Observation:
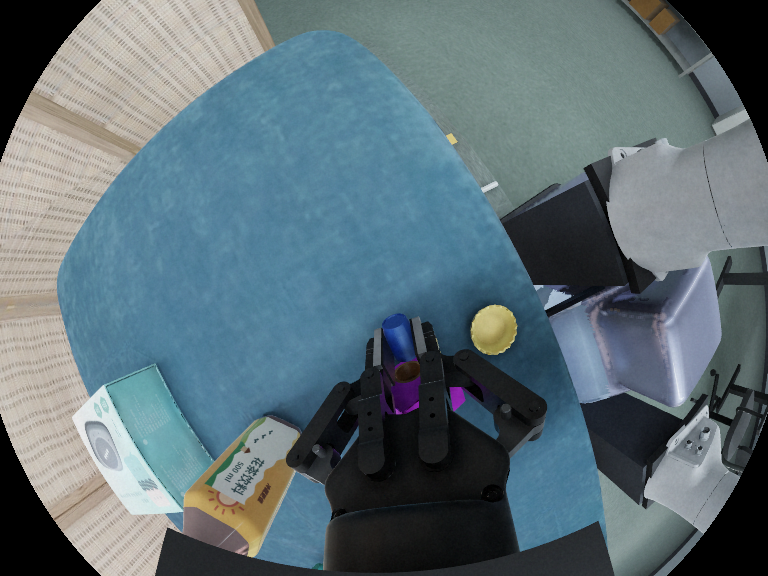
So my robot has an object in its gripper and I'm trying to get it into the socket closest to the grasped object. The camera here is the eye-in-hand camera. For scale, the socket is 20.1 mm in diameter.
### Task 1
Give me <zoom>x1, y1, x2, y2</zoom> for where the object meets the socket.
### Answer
<zoom>360, 300, 470, 410</zoom>
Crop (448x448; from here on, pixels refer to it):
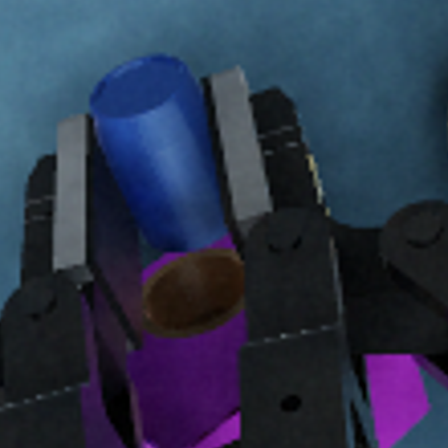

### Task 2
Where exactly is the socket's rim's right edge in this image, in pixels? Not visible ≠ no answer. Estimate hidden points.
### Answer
(245, 269)

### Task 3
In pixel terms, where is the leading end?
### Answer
(193, 214)

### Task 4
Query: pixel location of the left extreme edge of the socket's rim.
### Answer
(145, 312)

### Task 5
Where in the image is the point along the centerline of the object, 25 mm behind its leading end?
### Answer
(146, 104)

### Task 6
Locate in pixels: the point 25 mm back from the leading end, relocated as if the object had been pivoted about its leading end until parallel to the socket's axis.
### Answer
(144, 97)

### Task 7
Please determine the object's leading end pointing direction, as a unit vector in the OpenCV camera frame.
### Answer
[0.35, 0.84, 0.42]

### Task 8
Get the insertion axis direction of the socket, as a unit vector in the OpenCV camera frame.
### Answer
[0.36, 0.87, 0.33]

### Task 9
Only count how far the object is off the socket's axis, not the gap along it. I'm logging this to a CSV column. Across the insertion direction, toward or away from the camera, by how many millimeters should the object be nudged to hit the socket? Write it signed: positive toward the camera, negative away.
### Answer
-4.1

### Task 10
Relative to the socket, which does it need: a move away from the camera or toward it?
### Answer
away

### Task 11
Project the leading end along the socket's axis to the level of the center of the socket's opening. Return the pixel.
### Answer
(226, 293)

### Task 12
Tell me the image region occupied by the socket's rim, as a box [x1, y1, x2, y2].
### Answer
[144, 255, 247, 329]
